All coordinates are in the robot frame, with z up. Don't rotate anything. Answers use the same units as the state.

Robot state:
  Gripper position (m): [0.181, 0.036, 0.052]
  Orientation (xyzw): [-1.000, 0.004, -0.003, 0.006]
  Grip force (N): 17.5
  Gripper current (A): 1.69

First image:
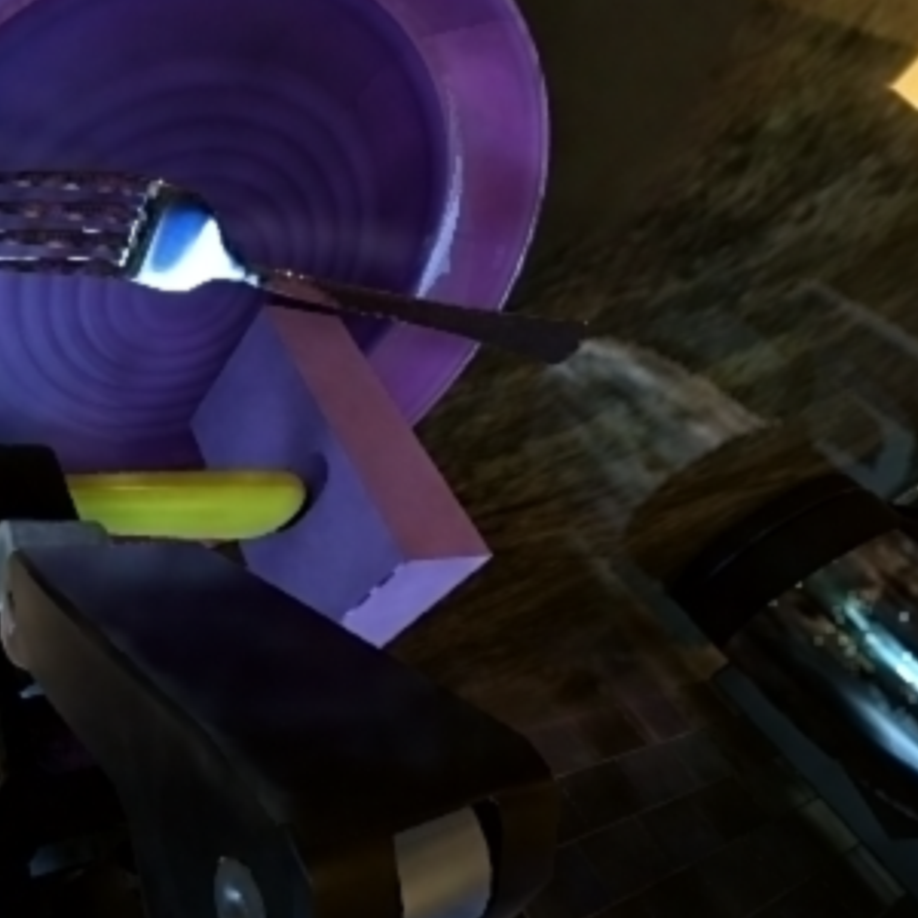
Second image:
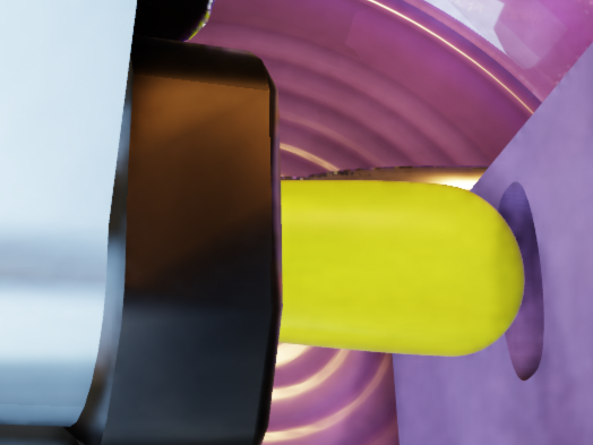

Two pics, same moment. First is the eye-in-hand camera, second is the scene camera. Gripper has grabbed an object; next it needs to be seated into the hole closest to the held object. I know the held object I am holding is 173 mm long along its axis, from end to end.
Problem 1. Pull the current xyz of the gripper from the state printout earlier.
[0.181, 0.036, 0.052]
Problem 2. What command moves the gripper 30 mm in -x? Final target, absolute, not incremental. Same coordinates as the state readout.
[0.151, 0.036, 0.052]
